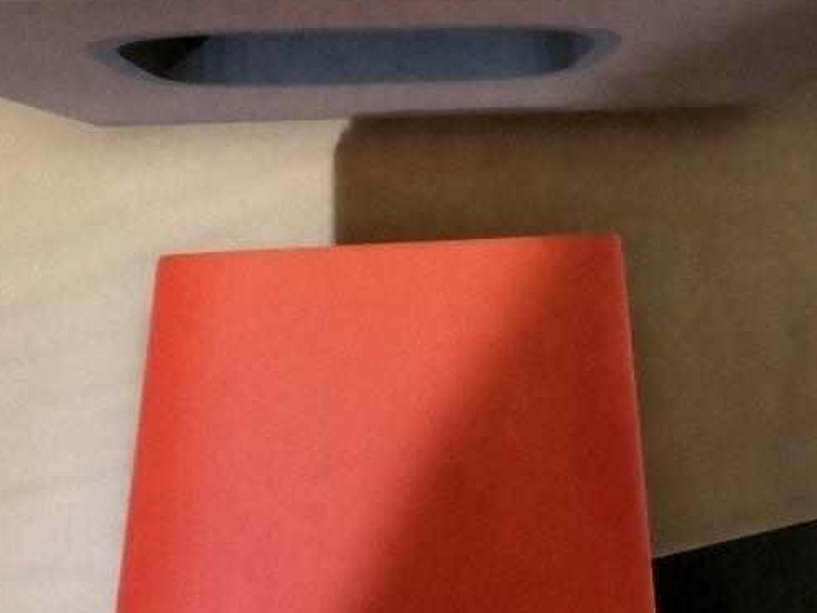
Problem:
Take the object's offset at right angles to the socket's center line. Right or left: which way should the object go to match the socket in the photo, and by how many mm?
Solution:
Left, 2.6 mm
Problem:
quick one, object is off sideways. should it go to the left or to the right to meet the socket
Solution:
to the left
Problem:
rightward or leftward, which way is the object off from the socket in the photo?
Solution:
rightward
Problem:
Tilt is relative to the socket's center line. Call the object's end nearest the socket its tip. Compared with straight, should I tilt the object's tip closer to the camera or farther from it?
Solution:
Closer to the camera.
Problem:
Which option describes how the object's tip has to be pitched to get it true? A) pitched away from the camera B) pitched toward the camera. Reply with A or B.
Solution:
B
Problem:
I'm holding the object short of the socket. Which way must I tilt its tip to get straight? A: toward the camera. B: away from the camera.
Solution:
A
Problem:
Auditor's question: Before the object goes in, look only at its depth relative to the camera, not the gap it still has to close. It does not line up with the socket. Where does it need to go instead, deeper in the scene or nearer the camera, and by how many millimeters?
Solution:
Nearer the camera, 1.9 mm
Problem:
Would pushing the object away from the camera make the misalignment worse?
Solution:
Yes
